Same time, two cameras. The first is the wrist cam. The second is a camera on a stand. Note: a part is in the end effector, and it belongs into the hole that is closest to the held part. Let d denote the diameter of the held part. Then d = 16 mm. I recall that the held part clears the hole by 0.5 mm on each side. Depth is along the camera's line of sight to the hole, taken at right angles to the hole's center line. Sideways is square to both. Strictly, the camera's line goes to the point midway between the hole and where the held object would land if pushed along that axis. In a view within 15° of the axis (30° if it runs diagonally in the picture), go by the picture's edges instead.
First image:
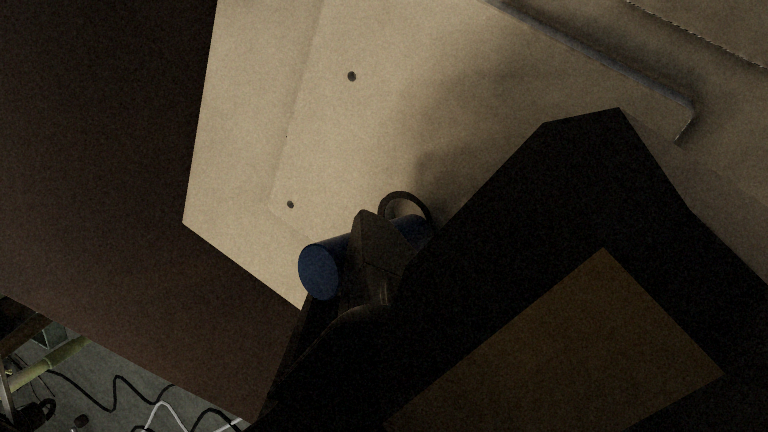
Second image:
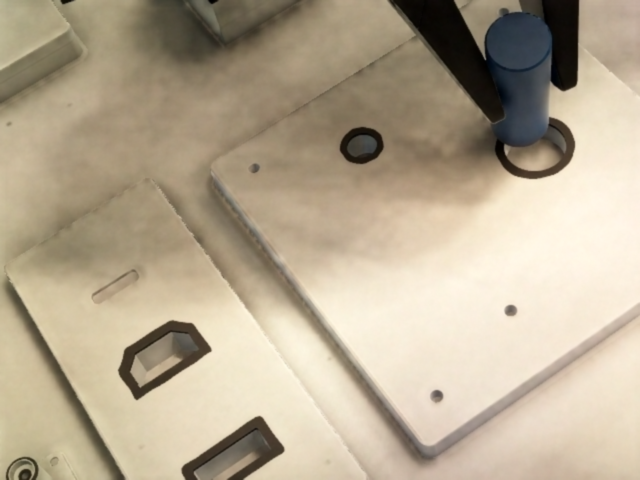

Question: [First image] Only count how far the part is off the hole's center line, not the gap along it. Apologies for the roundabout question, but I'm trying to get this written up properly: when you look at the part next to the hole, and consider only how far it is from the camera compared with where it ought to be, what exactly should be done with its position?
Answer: Move it farther from the camera
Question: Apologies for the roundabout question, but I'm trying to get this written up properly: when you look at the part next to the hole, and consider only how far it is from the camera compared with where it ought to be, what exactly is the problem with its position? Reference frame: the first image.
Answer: It's too close to the camera
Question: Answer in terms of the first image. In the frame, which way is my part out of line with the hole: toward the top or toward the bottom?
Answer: bottom
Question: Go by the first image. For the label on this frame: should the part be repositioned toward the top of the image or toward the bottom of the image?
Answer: Top
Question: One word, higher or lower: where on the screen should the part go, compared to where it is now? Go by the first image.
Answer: higher
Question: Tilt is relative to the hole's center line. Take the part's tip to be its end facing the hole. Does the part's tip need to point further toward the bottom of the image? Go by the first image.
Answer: No
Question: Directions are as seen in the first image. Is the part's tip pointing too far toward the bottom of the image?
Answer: Yes
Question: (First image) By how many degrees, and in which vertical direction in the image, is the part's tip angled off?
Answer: 14° down
